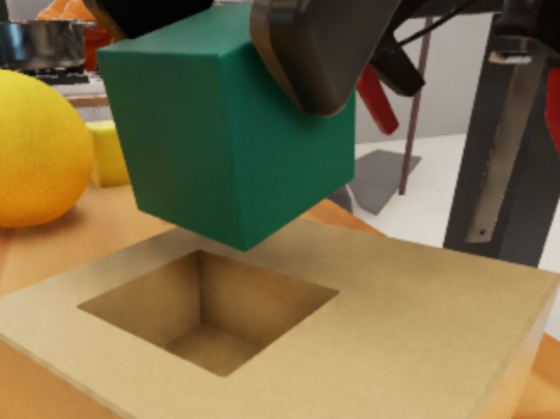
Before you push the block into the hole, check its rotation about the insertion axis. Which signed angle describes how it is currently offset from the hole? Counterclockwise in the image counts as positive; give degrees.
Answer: -8°

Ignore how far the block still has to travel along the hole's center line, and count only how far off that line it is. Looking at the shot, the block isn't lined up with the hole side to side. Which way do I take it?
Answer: Left

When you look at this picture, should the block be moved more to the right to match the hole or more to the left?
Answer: left

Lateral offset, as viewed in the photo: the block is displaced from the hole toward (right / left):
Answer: Right

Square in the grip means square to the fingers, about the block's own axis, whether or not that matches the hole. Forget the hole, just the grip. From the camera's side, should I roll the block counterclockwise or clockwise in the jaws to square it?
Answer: counterclockwise

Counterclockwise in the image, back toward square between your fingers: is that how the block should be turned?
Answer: Yes

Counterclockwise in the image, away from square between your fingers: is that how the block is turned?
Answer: No

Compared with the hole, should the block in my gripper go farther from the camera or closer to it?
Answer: It should go closer to the camera.

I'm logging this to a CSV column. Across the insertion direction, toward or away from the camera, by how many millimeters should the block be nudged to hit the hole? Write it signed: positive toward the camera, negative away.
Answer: 19.4

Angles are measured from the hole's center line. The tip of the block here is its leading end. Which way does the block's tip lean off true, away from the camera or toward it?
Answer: Away

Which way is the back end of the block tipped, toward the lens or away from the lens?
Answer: Toward the lens

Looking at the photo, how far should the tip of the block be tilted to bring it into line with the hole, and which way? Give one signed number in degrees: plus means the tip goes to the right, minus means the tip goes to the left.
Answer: -8°

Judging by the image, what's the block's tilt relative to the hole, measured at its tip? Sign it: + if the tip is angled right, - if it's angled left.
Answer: 8°
